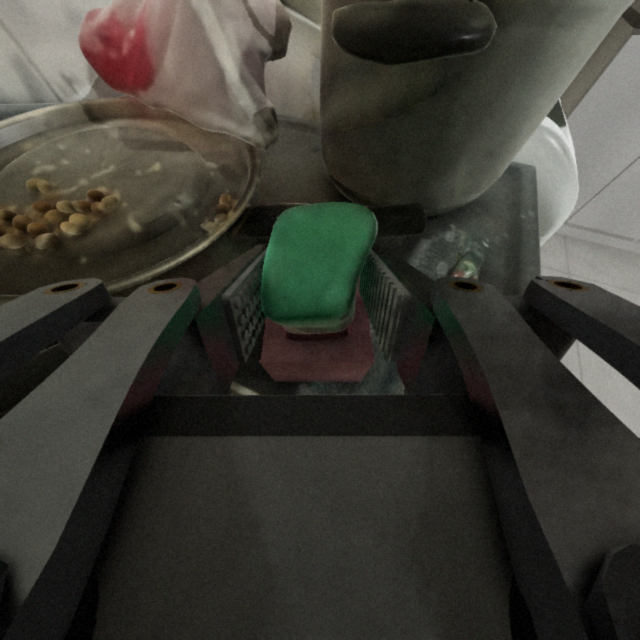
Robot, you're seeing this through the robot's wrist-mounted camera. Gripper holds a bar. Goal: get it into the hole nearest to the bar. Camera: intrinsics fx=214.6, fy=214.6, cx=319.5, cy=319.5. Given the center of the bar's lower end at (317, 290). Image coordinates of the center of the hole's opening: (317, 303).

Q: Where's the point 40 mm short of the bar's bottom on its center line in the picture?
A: (316, 264)
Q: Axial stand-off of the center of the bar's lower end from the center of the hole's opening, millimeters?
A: 18.6 mm
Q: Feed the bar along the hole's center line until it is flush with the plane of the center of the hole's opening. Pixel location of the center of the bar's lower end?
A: (318, 308)
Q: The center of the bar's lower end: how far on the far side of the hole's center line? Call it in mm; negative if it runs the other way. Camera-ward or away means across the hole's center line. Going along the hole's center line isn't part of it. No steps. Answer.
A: -4.2
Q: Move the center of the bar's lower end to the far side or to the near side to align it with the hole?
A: far side
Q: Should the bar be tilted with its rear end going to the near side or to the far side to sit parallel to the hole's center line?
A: far side
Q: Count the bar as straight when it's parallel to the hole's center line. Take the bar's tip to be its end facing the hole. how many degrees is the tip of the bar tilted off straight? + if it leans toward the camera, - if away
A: -24°
